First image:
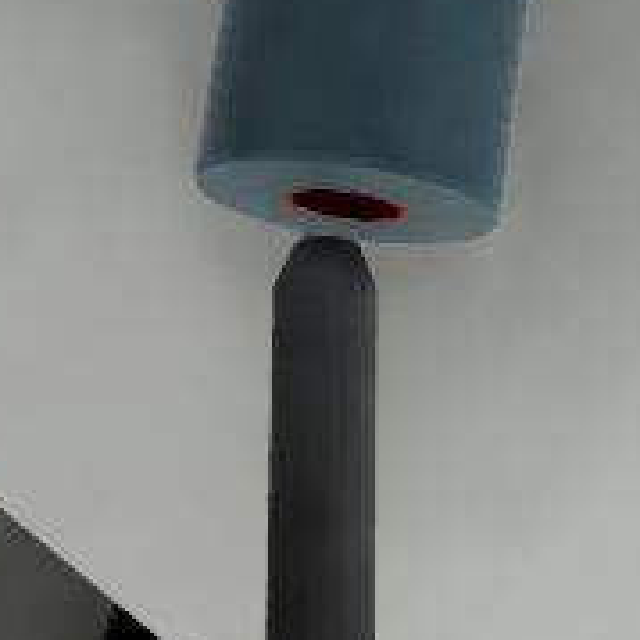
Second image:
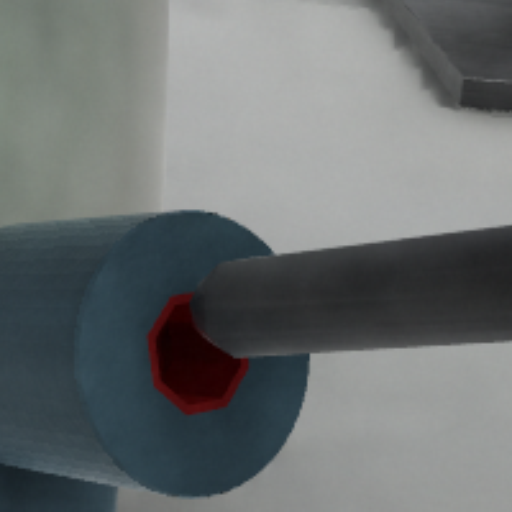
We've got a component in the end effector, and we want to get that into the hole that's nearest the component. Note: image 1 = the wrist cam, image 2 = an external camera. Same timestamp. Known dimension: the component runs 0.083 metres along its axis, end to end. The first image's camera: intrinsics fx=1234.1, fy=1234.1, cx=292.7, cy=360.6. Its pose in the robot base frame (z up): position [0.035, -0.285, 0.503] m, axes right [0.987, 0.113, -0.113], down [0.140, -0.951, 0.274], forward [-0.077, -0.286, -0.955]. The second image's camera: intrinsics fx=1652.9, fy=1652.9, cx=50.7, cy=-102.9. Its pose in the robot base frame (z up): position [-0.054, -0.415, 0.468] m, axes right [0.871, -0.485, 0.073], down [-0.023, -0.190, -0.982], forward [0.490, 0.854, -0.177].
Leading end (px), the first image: [326, 243]
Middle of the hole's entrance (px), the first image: [345, 205]
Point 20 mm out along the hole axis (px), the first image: [309, 448]
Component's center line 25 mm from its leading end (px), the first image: [321, 566]
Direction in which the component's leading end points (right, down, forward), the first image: [0.02, -0.99, 0.16]
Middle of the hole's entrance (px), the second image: [198, 351]
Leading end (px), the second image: [210, 310]
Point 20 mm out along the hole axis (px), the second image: [336, 358]
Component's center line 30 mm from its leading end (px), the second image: [475, 285]
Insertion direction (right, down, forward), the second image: [-0.48, 0.21, 0.86]
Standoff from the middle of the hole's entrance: 4.1 mm
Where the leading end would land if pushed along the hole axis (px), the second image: [185, 310]
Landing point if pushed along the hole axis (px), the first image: [334, 192]
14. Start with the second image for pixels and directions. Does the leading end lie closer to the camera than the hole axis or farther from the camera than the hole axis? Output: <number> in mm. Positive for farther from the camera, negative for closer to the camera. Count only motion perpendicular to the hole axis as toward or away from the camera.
-1.5
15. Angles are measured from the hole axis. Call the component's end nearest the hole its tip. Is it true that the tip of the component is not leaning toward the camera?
No
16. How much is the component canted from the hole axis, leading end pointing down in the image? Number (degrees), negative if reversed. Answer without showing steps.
4
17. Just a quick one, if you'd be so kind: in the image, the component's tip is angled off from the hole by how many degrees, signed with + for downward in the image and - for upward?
+4°
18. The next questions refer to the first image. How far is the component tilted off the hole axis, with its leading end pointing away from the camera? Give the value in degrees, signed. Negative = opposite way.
3
